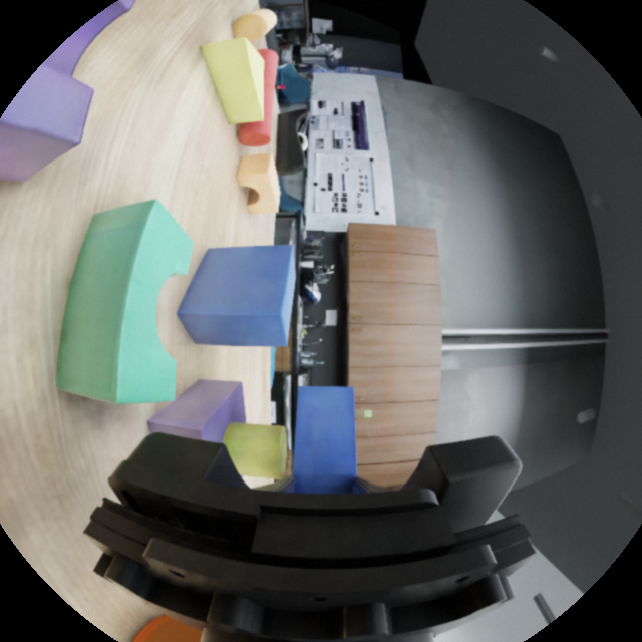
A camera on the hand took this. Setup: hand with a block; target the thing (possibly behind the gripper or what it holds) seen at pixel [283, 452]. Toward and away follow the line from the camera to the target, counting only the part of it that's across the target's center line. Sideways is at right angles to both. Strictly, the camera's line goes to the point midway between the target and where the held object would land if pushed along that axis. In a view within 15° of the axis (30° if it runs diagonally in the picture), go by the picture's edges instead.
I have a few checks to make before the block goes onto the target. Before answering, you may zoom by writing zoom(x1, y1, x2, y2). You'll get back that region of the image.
zoom(250, 340, 440, 530)
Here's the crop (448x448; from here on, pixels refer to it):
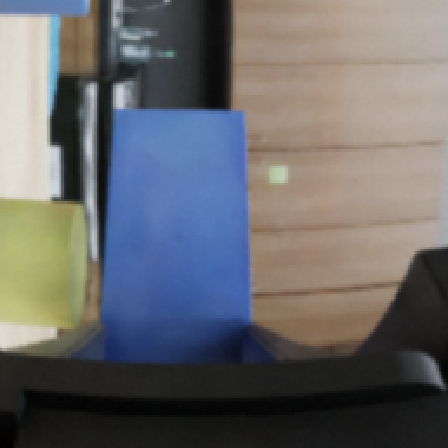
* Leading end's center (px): (116, 267)
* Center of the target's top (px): (79, 265)
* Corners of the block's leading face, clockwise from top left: (112, 104), (129, 190), (120, 386), (95, 389)
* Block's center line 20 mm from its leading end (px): (181, 269)
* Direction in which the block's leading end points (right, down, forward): [-1.00, -0.01, 0.02]
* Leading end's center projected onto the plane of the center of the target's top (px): (83, 265)
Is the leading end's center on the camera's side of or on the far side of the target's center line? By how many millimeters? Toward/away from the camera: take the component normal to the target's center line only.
Unclear from this view: somewhere between 6.0 mm to the camera's side and 14.0 mm to the far side. I'd look again from closer, or from another side.
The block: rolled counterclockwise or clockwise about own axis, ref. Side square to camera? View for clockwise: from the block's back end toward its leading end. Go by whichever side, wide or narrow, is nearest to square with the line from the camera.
Clockwise
